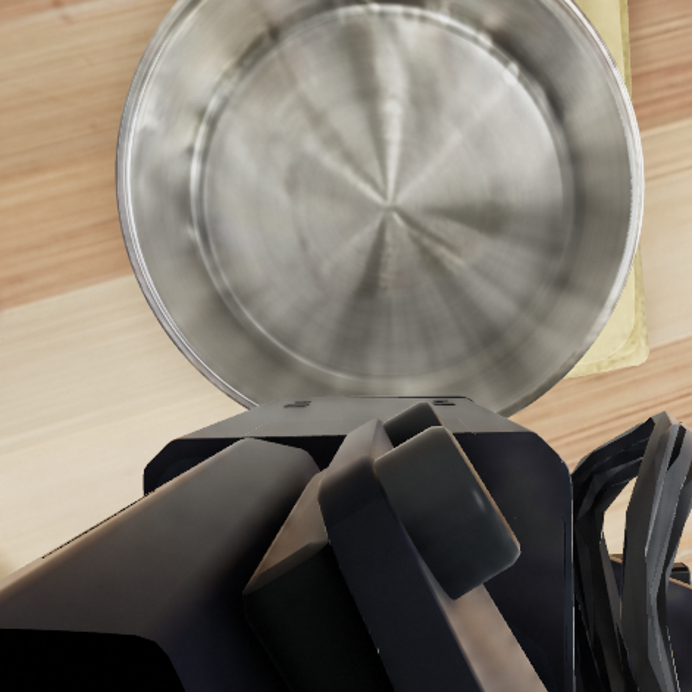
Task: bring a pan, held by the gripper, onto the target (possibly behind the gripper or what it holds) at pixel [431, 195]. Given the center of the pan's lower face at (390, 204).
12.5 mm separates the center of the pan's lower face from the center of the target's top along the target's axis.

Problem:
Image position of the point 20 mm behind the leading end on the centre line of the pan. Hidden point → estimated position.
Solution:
(389, 198)
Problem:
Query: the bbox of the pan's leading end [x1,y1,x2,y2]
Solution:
[193, 2, 576, 390]
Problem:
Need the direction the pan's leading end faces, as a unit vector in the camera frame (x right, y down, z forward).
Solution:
[-0.08, -0.15, 0.99]
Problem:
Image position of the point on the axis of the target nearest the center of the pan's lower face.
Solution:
(439, 196)
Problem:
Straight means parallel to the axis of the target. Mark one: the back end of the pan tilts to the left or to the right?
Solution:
left
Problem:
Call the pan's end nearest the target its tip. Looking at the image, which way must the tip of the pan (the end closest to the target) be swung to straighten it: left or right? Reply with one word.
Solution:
left
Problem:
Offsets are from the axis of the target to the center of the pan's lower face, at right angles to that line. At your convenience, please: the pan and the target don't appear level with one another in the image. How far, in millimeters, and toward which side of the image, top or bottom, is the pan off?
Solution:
Toward the bottom, 1.8 mm
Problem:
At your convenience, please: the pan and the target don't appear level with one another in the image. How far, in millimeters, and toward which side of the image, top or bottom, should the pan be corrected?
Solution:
Toward the top, 1.8 mm
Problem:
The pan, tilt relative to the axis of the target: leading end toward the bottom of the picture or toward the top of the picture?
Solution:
down
